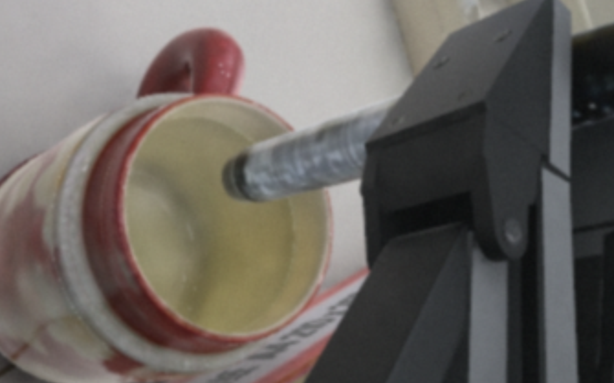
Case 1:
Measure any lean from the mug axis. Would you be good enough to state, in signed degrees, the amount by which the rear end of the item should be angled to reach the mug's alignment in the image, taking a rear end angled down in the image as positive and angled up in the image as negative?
-4°
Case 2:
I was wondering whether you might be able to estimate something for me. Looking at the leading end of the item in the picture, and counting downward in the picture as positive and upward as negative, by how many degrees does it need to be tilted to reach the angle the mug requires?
+4°
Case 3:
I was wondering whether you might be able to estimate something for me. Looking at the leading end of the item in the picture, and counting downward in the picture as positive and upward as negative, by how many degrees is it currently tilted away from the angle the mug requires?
-4°
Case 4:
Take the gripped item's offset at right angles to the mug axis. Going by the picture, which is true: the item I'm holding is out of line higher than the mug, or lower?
higher
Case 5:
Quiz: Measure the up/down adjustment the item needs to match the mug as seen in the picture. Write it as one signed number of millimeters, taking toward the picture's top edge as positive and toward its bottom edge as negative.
-9 mm
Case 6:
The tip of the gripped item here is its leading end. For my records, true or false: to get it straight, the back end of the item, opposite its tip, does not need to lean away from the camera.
False
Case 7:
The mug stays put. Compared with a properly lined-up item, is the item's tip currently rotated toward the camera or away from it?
The tip is rotated 6° away from the camera.
